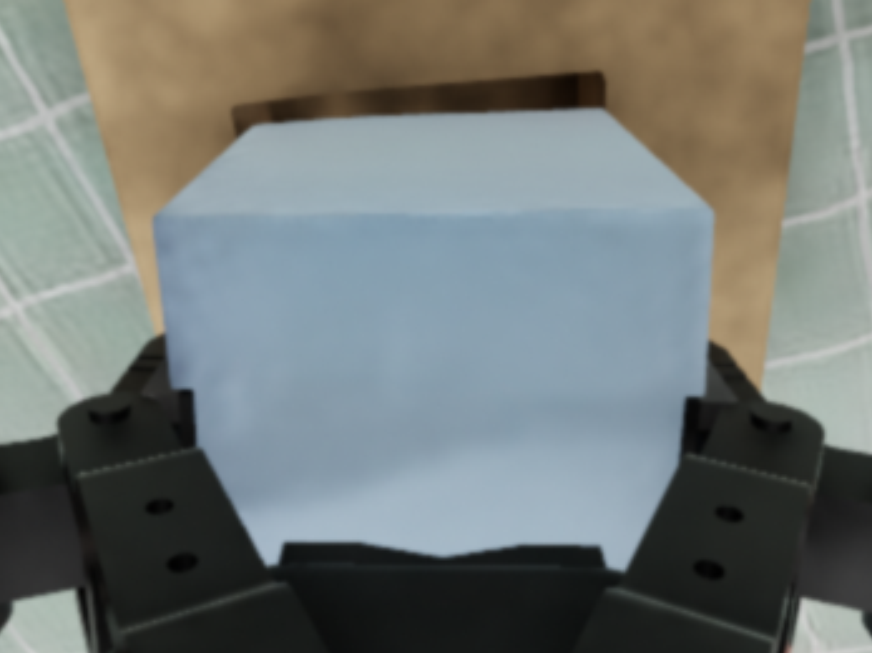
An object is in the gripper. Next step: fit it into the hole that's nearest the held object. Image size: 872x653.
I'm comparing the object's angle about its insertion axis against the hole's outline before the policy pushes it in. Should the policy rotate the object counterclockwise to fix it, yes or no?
Yes.

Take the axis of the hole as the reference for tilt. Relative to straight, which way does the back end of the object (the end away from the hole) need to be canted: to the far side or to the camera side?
Far side

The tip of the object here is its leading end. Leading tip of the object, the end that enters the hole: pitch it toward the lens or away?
Toward the lens
